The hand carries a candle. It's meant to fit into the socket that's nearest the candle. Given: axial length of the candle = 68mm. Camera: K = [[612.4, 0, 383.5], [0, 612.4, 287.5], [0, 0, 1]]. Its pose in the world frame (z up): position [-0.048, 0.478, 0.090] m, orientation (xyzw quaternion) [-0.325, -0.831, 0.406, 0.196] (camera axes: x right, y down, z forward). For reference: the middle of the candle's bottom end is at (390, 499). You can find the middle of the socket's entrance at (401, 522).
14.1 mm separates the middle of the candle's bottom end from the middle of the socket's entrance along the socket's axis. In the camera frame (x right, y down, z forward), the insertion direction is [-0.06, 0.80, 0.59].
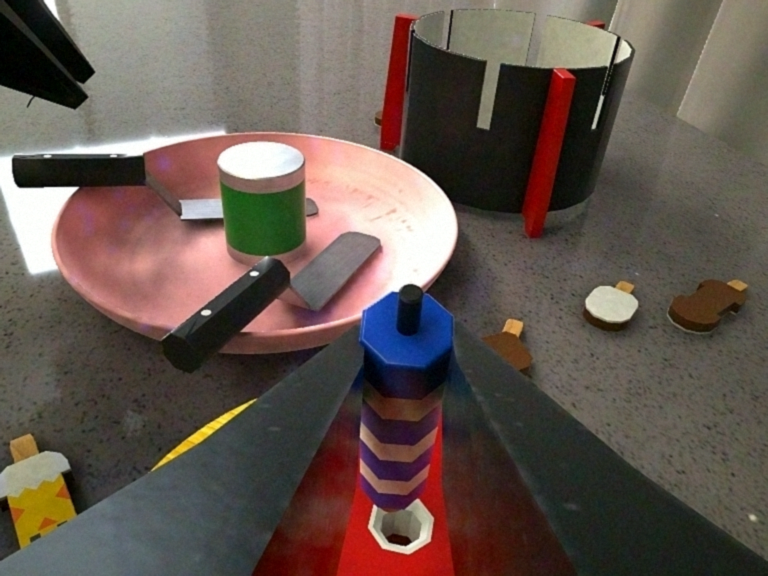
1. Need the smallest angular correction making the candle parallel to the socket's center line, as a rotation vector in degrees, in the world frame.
[9, -12, 0]

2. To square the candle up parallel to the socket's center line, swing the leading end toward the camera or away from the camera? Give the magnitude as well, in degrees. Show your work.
If it were straight, the candle would be seen about 35° from end-on
It's seen about 20° from end-on
Its rear end leans 35 - 20 = 15° toward the camera, so its leading end points away from the camera
=> 15° toward

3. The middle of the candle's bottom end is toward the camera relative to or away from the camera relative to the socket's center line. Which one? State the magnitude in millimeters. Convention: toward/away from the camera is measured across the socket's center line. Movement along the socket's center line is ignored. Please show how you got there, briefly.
Leading end at (390, 499), socket at (401, 522)
Gap along the axis ≈ 14.1 mm
Pushed straight in, it lands at (386, 537)
Its miss has a component of 16.8 px toward the camera
Scale that way ≈ 4.11 px/mm
Offset = 16.8 / 4.11 = 4.1 mm
=> 4.1 mm toward

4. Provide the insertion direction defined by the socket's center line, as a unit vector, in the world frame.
[0.00, 0.00, -1.00]

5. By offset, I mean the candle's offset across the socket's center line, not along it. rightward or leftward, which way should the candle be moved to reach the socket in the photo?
rightward

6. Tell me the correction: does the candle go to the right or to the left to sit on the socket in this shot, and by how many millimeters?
To the right, 2.9 millimeters

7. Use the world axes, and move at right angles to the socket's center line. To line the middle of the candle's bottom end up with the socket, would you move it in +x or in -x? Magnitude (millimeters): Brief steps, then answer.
Move right ≈ 2.9 mm, along [-0.62, 0.79, 0.00]
Move away from the camera ≈ 4.1 mm, along [-0.79, -0.62, 0.00]
x: 2.9 × -0.62 + 4.1 × -0.79 = -5.0 mm
=> 5.0 mm -x
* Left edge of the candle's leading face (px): (375, 496)
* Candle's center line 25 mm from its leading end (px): (395, 446)
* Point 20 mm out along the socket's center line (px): (409, 466)
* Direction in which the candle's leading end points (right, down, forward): [-0.03, 0.63, 0.78]
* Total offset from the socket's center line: 5.0 mm
